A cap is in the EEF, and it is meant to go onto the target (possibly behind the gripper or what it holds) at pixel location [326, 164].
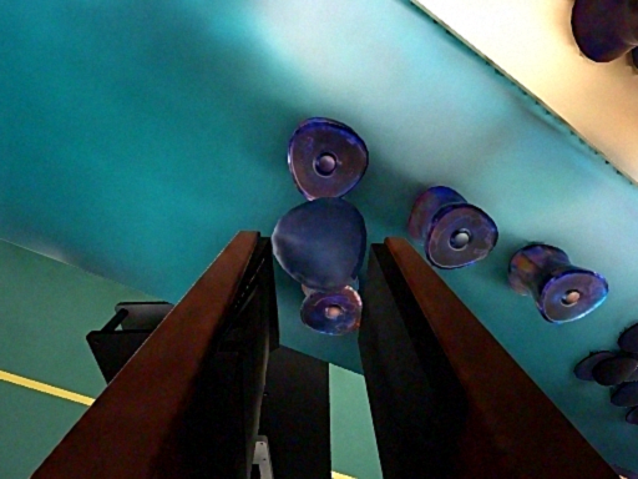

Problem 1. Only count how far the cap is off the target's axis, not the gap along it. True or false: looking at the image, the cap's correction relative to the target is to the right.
True
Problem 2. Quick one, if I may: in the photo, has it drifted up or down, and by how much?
Down, 11.2 mm
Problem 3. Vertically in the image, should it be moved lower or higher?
Higher
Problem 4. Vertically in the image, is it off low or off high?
Low
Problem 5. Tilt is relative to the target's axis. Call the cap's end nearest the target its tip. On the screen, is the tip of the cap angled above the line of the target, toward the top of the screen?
No
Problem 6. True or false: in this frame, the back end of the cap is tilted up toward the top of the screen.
True
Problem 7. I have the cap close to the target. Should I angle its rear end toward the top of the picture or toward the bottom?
Bottom
